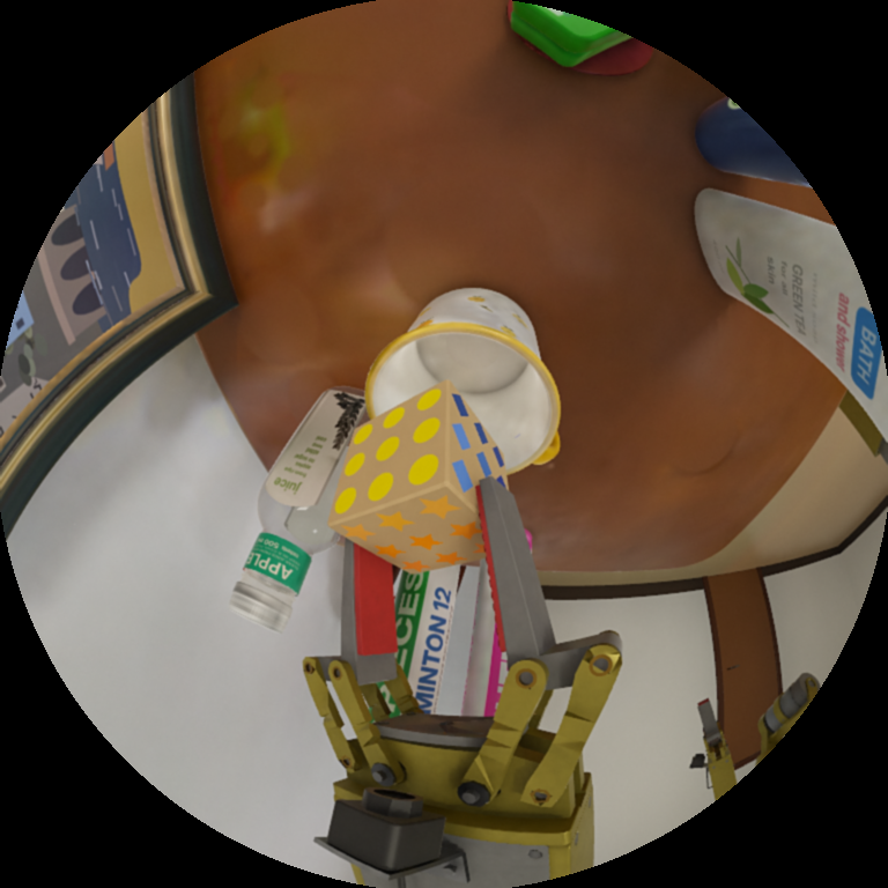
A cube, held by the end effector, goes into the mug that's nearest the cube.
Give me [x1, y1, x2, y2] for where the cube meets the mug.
[230, 310, 570, 650]
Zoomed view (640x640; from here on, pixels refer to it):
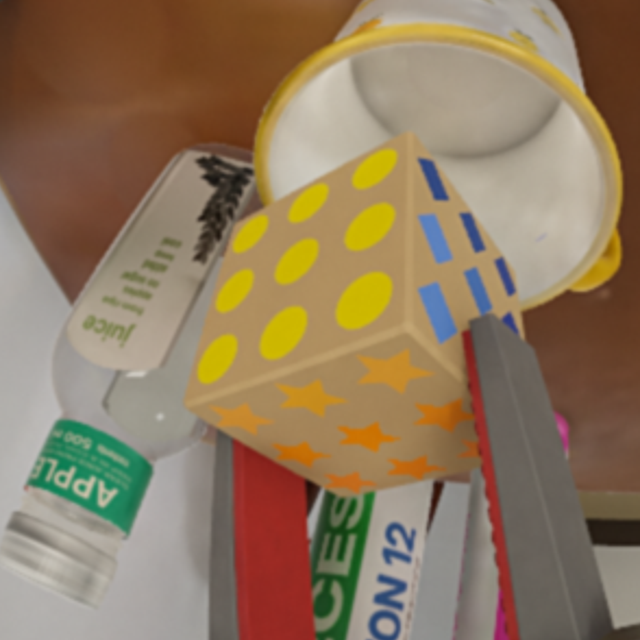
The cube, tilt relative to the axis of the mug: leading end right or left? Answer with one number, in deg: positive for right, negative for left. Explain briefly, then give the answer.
Leading end at (377,247)
50 mm back along its center line: (367,413)
If it were straight, that would be at (335,409)
The difference has a component of 32.6 px right
At about 4.7 px/mm, that's 32.6 / 4.7 = 6.9 mm
Its back end leans asin(6.9 / 50) = 8° that way, so its leading end points left
=> -8
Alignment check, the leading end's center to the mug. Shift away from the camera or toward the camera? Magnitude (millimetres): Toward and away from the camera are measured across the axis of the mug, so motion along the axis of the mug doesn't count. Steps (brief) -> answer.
Leading end at (377,247), mug at (432,202)
Gap along the axis ≈ 13.9 mm
Pushed straight in, it lands at (386,213)
Its miss has a component of 21.5 px away from the camera
Scale that way ≈ 2.7 px/mm
Offset = 21.5 / 2.7 = 8.0 mm
=> Toward, 8.0 mm
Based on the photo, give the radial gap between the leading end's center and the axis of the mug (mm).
14.1 mm
